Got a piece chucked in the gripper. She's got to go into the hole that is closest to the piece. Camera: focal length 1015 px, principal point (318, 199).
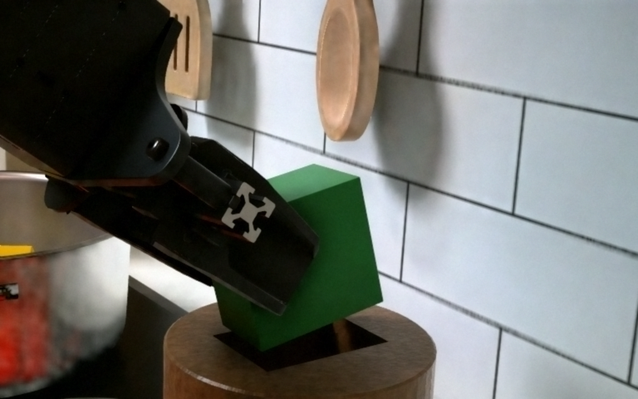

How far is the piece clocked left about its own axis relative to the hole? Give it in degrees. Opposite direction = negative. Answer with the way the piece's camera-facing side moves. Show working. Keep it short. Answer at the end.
Across its bottom, its midline runs from (241, 338) to (359, 290)
Matched to the hole, that would run from (245, 340) to (355, 288)
So it's rolled about 7° left
So: 7

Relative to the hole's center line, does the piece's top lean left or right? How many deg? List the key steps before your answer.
Bottom at (302, 313)
10 mm back along its center line: (295, 280)
If it were straight, that would be at (303, 279)
The difference has a component of 8.4 px left
At about 3.61 px/mm, that's 8.4 / 3.61 = 2.3 mm
Its top leans asin(2.3 / 10) = 13° that way, so its bottom points right
So: 13° left

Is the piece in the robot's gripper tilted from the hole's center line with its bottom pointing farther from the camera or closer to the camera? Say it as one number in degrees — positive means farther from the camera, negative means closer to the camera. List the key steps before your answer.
If it were straight, the piece would be seen about 69° from end-on
It's seen about 67° from end-on
Its top leans 69 - 67 = 2° closer to the camera, so its bottom points farther from the camera
So: 2

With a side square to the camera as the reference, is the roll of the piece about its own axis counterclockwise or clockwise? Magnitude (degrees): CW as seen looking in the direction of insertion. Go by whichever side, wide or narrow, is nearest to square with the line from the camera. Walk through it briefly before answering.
Across its bottom, its midline runs from (241, 338) to (359, 290)
Square to the camera, that would run from (235, 328) to (369, 298)
So it's rolled about 23° counterclockwise
So: 23° counterclockwise

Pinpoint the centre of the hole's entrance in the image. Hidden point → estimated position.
(300, 338)

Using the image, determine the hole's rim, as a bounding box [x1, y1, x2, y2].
[212, 310, 388, 371]

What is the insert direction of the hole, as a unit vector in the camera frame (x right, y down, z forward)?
[-0.04, 0.97, 0.25]

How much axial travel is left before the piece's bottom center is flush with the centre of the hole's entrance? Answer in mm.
7.4 mm

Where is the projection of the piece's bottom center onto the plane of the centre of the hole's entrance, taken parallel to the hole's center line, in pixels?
(301, 338)
